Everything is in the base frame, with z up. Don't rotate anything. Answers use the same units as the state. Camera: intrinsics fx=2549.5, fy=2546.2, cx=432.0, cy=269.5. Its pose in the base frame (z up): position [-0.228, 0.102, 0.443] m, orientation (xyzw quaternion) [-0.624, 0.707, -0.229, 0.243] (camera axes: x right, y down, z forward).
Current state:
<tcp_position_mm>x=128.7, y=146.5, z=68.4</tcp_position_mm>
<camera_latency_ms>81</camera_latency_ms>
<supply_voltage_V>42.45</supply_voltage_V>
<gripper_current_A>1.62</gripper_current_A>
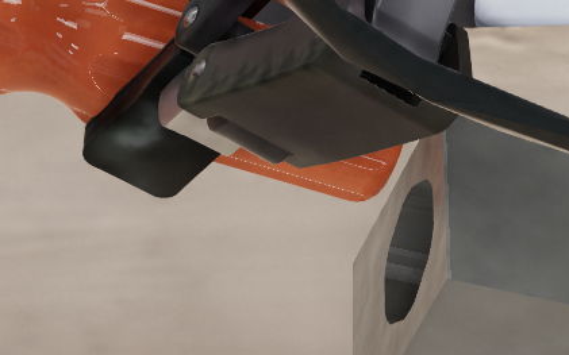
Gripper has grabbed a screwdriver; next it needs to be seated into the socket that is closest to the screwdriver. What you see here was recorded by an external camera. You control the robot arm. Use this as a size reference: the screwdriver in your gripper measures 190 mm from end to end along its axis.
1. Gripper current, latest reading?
1.62 A
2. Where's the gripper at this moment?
x=128.7, y=146.5, z=68.4
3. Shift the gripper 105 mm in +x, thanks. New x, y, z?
x=233.7, y=146.5, z=68.4
